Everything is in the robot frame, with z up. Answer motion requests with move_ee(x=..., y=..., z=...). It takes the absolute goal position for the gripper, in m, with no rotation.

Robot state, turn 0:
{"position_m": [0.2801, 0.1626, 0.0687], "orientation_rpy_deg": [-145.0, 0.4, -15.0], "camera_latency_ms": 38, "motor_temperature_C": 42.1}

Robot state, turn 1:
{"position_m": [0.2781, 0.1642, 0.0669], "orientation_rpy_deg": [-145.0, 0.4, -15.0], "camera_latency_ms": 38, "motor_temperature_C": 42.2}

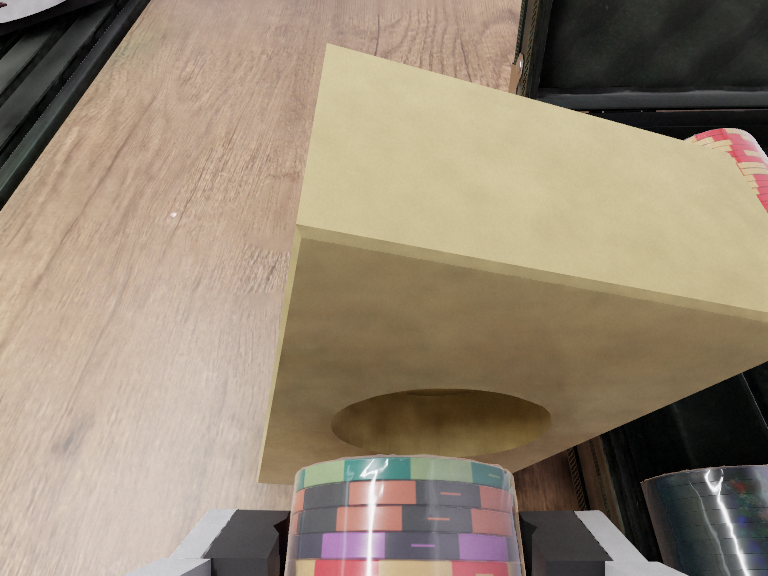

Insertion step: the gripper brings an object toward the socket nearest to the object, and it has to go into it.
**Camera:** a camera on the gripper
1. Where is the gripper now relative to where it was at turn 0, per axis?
[-0.0020, 0.0016, -0.0018]
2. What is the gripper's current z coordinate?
0.0669
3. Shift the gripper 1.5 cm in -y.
move_ee(x=0.2781, y=0.1492, z=0.0669)
